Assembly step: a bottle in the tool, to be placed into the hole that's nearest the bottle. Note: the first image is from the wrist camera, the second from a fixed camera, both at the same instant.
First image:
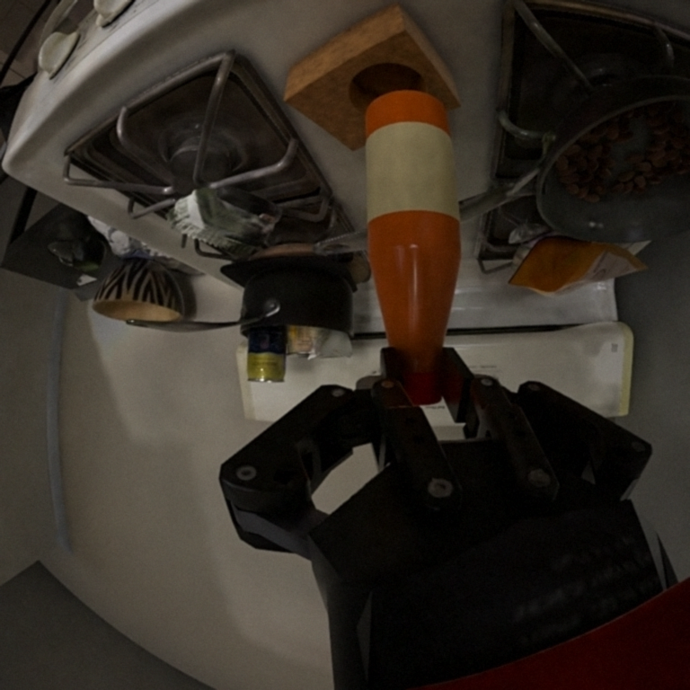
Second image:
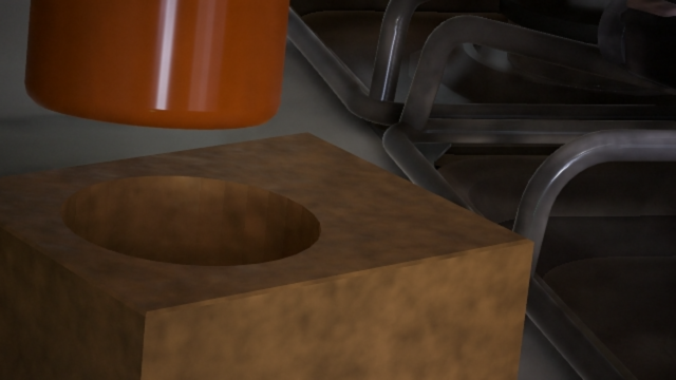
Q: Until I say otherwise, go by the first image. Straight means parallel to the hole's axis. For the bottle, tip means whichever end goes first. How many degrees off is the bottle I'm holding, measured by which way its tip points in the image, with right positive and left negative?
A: 2°
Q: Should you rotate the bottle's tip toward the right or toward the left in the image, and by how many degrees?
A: Toward the left, 2°
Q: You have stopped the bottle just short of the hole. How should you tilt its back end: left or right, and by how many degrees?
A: Right, 2°
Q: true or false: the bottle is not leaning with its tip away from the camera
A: true
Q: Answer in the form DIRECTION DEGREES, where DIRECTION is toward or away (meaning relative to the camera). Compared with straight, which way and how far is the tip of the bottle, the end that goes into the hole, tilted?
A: toward 10
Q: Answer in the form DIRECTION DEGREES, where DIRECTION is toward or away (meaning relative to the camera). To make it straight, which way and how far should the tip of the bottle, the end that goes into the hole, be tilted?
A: away 10
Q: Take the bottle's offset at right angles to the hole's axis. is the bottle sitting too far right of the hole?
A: yes
